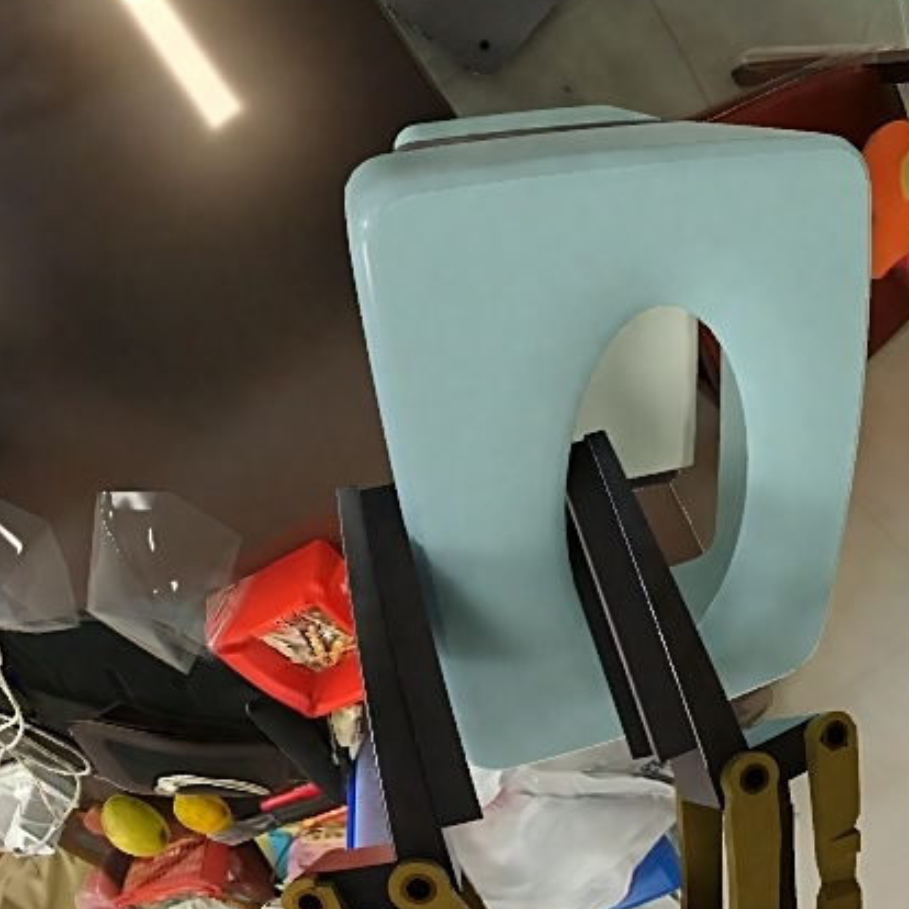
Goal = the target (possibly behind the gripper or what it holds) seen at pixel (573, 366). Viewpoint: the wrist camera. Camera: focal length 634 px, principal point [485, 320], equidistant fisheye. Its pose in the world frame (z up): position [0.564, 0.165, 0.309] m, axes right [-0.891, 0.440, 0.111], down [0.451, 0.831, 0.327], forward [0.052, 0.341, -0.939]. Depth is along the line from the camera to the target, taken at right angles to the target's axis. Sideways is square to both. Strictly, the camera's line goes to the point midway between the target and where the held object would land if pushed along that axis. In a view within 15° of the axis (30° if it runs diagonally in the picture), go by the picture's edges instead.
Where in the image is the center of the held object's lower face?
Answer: [569, 400]

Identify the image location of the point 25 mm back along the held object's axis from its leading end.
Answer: [598, 434]

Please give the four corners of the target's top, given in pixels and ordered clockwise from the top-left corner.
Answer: [413, 235], [698, 201], [695, 467], [456, 510]

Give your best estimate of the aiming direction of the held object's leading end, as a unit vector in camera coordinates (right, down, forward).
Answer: [-0.19, -0.25, 0.95]

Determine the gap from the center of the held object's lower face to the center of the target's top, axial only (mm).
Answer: 19 mm

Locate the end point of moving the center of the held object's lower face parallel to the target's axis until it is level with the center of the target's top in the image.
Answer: [556, 375]

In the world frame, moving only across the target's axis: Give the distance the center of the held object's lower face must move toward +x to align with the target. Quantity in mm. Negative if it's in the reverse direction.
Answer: -6

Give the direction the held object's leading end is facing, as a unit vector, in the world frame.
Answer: [0.11, 0.03, -0.99]

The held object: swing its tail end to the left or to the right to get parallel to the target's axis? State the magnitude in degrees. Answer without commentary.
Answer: left, 6°

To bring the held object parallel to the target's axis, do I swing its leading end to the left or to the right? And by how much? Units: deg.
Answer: right, 6°

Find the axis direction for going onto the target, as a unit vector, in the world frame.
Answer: [0.00, 0.00, -1.00]

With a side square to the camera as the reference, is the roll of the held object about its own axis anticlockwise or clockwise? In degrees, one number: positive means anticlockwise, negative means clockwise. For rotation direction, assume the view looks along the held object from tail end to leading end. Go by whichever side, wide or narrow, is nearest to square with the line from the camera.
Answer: -32

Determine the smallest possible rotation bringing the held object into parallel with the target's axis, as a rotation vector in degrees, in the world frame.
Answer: [-2, 6, 0]
